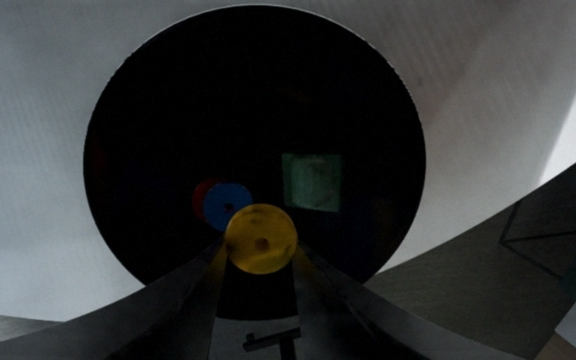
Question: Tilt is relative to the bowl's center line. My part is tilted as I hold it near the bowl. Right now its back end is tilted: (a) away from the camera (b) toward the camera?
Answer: b

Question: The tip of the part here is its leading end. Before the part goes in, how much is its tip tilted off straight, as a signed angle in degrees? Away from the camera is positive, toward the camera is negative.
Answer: +6°

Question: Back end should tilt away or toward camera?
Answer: away

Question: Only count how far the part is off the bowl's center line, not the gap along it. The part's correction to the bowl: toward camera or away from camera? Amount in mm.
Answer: Toward camera, 9.9 mm.

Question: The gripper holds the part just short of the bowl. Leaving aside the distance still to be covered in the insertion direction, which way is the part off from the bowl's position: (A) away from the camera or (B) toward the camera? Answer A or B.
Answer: A
